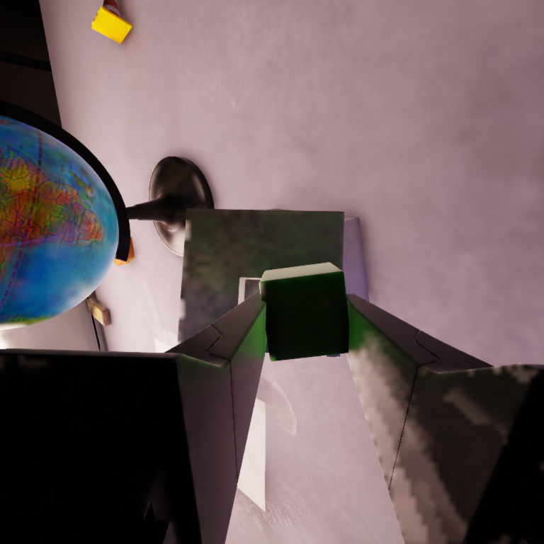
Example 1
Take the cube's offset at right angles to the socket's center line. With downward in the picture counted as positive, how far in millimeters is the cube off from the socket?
-3.6 mm

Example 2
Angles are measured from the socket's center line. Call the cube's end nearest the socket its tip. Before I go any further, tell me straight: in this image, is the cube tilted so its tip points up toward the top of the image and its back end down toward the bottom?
Yes

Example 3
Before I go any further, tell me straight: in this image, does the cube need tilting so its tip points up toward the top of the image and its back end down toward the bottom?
No

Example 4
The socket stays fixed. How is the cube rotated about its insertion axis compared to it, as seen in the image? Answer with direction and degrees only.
counterclockwise 10 degrees

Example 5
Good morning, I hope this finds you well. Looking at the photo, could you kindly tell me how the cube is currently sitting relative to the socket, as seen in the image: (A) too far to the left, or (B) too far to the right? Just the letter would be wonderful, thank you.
B

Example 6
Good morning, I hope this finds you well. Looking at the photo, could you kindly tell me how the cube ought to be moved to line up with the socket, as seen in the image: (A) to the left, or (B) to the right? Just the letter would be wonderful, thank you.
A

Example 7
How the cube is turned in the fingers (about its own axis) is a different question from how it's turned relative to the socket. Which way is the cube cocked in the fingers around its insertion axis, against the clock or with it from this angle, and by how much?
Against the clock, 9°

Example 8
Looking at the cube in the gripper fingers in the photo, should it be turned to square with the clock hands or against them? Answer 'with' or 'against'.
with

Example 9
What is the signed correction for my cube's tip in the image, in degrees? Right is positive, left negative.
3°

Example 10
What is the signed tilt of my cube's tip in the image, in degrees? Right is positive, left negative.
-3°
